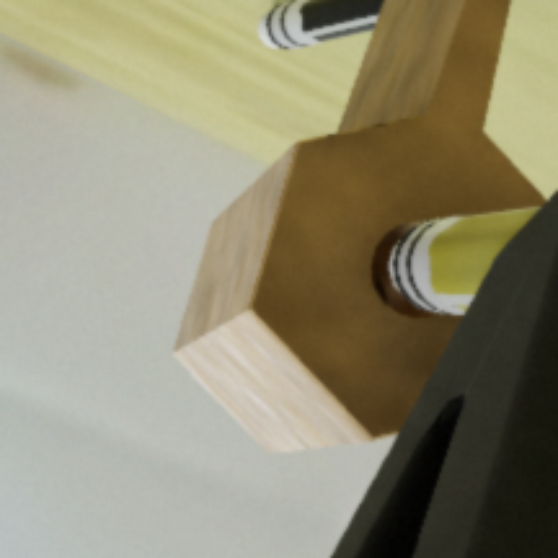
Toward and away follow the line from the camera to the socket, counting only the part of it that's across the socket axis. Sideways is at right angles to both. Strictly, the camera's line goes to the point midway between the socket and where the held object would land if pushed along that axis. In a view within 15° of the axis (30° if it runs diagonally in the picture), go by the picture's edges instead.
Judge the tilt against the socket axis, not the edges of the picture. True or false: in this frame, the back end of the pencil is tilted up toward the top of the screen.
False

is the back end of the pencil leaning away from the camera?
no
